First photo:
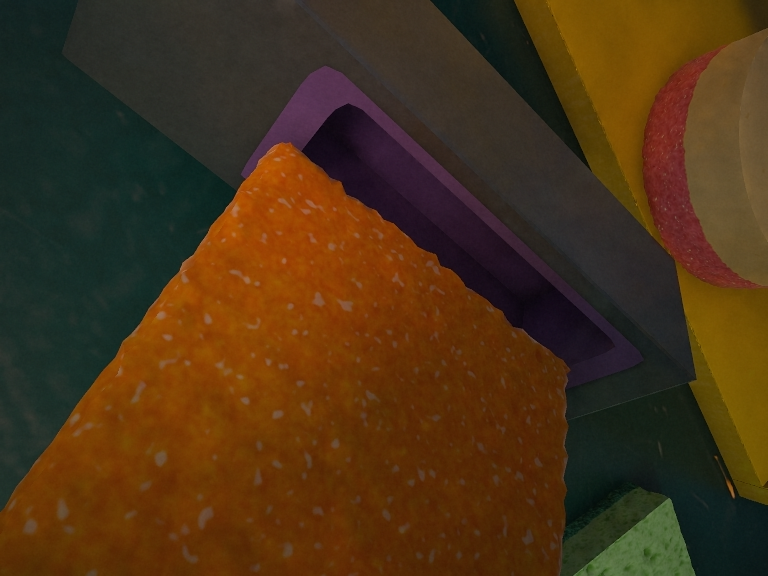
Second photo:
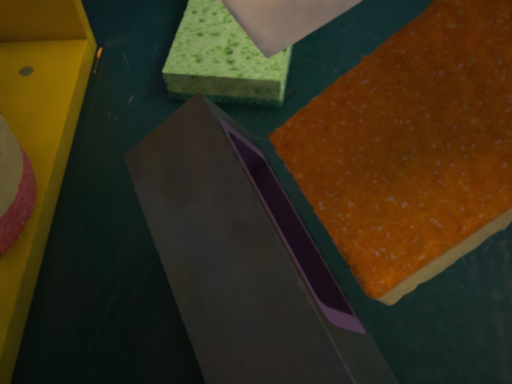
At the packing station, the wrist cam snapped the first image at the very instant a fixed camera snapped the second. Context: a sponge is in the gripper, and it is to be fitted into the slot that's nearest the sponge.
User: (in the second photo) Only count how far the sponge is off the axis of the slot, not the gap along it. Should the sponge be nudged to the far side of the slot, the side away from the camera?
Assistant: Yes
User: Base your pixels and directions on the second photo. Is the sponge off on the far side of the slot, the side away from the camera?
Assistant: No
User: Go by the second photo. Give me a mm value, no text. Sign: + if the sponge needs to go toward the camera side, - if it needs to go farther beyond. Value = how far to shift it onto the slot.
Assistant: -2.5
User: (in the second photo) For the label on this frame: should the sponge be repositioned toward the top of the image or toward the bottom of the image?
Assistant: Top
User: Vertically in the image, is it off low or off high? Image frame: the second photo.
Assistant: Low
